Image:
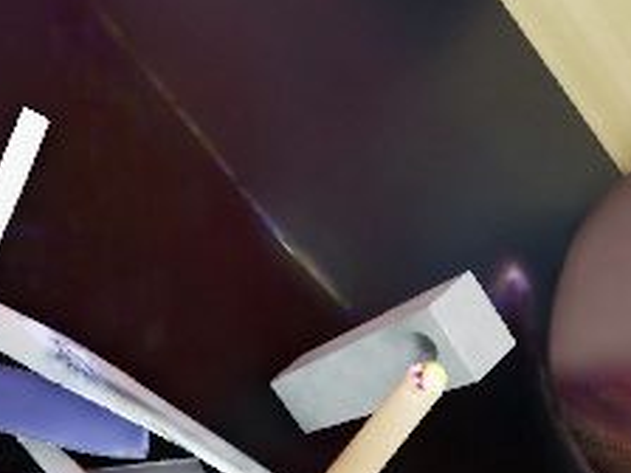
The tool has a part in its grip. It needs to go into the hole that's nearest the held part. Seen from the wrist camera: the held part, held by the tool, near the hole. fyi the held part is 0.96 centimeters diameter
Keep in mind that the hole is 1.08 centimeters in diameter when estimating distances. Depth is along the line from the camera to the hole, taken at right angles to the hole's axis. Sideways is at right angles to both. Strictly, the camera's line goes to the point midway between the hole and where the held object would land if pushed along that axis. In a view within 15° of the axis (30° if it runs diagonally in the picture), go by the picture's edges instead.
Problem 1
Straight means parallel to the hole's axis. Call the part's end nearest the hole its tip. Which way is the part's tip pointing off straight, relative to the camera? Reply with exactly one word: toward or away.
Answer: away
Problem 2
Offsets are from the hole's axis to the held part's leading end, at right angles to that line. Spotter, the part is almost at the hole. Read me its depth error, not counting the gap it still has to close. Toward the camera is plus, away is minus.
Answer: +2 mm
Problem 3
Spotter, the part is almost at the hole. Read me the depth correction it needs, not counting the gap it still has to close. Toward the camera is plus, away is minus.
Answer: -2 mm
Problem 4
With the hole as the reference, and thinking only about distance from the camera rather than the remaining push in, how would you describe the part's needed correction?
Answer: Further from the camera
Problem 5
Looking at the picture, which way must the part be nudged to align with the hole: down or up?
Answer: Up
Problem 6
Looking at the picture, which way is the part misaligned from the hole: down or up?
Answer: Down
